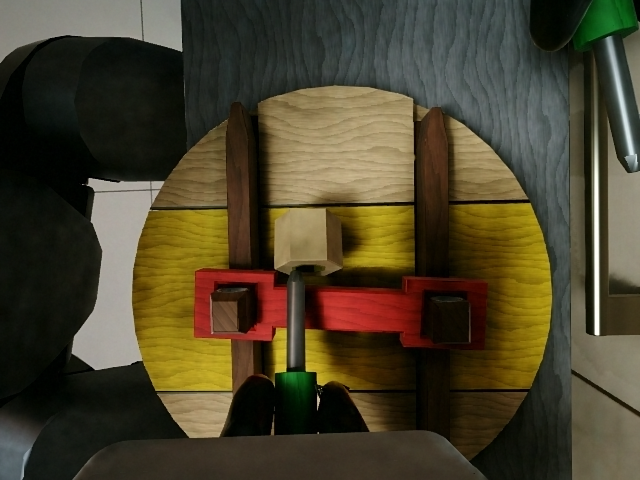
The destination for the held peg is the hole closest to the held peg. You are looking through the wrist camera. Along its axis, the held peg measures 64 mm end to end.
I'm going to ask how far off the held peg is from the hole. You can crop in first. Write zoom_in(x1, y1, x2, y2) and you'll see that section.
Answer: zoom_in(250, 260, 360, 370)
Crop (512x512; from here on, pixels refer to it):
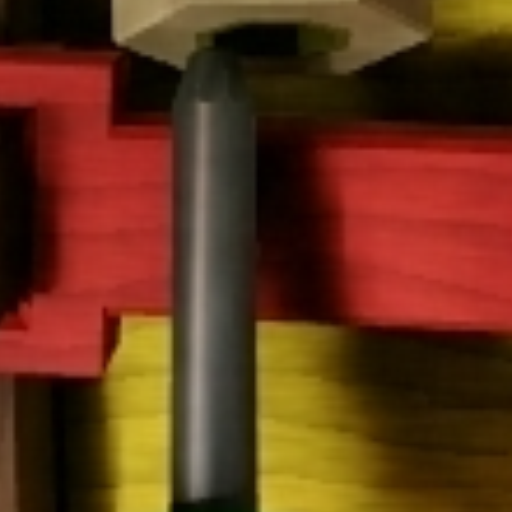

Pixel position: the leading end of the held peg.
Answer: (213, 53)

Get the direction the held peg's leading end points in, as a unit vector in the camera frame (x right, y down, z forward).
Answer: [-0.02, -0.94, 0.34]

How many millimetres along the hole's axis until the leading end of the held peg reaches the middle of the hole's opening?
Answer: 1.7 mm

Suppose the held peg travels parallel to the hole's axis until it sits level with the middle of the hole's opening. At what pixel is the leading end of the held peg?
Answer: (213, 34)

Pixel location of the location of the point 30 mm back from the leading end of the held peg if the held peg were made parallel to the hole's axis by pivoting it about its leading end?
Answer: (216, 415)

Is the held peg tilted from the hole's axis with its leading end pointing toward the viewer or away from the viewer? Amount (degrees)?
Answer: away, 1 degree

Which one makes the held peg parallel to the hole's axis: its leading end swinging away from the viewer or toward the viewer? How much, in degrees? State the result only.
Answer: toward, 1 degree

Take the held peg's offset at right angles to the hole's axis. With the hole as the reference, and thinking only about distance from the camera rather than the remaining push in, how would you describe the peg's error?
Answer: Closer to the camera than the target

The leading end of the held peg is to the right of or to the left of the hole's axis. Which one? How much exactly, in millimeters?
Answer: left, 5.2 mm

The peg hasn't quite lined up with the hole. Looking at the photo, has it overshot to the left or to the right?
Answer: It has overshot to the left.

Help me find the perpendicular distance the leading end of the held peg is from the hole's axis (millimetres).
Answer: 5.8 mm
